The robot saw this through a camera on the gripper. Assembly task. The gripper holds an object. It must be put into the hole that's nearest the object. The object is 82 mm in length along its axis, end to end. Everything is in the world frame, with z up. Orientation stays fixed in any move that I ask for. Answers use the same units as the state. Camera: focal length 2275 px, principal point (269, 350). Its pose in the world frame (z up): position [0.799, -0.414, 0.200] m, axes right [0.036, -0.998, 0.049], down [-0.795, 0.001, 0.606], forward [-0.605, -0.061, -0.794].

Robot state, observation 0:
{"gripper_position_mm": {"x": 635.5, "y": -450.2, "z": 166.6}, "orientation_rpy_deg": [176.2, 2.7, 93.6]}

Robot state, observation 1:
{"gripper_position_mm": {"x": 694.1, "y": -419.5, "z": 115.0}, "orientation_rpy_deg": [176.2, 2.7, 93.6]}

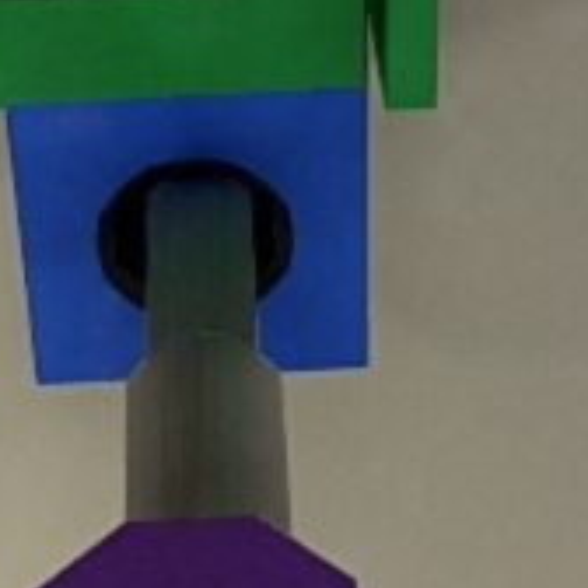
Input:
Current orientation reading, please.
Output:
[176.2, 2.7, 93.6]

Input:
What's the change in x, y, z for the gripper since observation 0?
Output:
{"x": 58.6, "y": 30.7, "z": -51.6}

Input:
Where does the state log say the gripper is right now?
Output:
{"x": 694.1, "y": -419.5, "z": 115.0}

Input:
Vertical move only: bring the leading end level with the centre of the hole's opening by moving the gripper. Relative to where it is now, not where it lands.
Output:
{"x": 0.0, "y": 0.0, "z": -1.8}
